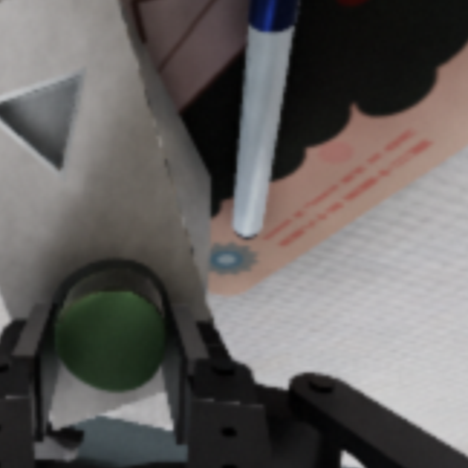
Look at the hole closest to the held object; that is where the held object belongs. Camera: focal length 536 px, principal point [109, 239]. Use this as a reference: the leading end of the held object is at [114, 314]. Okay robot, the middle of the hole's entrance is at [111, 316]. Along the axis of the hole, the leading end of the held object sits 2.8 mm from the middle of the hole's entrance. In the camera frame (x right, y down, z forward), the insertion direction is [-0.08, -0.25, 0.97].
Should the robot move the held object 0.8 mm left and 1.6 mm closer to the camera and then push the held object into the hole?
No. That move goes the wrong way. Tilt the held object's back end 5.7 deg right, pivoting on its leading end. Move the held object 0.8 mm left and 1.6 mm farther from the camera. Then push it straight in.
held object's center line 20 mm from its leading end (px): [113, 345]
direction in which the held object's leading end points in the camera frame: [0.01, -0.26, 0.96]
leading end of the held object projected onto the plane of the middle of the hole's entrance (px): [113, 311]
